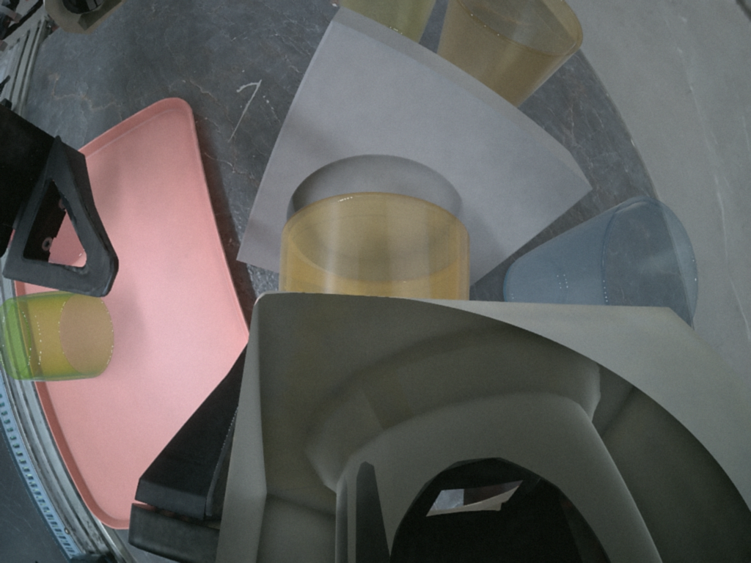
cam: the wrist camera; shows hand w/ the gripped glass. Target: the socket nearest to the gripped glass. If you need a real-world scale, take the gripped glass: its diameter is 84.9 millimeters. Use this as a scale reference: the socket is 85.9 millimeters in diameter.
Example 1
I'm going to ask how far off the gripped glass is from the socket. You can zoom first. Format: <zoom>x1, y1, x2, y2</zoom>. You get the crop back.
<zoom>200, 50, 490, 340</zoom>
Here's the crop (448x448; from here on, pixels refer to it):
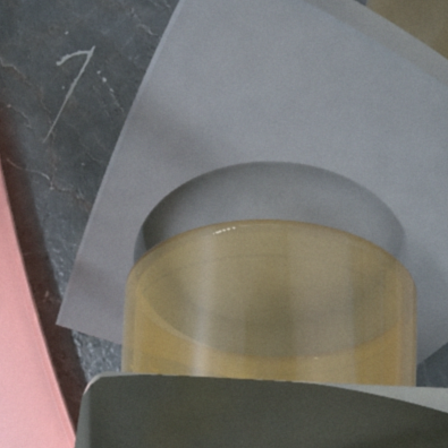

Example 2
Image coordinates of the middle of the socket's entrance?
[272, 277]

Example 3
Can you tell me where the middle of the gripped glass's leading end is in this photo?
[270, 304]

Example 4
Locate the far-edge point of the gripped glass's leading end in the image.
[270, 358]

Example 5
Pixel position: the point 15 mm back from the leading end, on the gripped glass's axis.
[269, 351]

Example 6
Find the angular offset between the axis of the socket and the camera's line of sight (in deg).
46

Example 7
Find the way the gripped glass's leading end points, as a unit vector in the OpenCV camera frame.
[0.03, -0.93, 0.38]

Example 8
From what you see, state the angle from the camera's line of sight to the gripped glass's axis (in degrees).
62

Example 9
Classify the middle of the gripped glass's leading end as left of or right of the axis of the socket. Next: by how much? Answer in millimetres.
0 mm

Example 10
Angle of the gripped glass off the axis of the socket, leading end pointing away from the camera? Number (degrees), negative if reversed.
-13

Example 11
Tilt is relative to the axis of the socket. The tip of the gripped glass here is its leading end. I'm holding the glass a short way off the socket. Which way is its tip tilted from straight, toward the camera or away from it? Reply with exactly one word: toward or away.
toward

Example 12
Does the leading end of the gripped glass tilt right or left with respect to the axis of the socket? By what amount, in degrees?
0 deg
